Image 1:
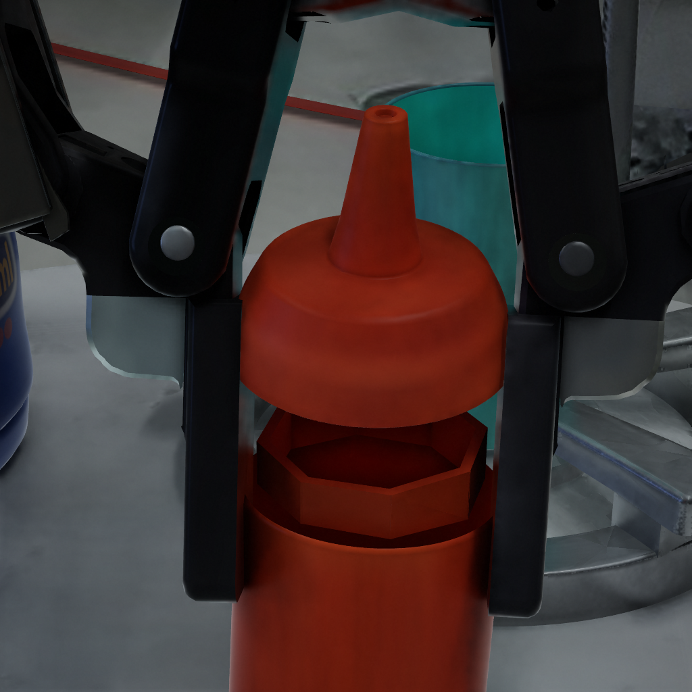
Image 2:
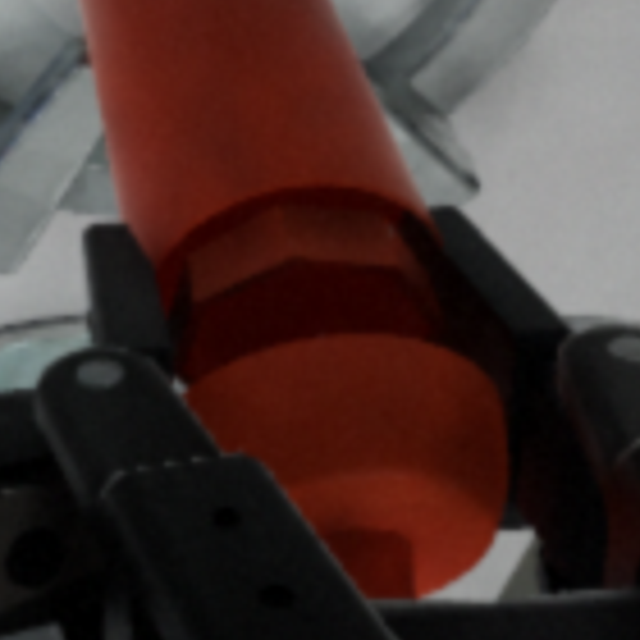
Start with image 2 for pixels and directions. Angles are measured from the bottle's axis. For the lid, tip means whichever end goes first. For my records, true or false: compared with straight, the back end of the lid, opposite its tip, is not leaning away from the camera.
False
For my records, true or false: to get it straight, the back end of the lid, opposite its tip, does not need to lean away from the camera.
True
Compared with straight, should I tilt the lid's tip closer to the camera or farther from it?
Farther from the camera.
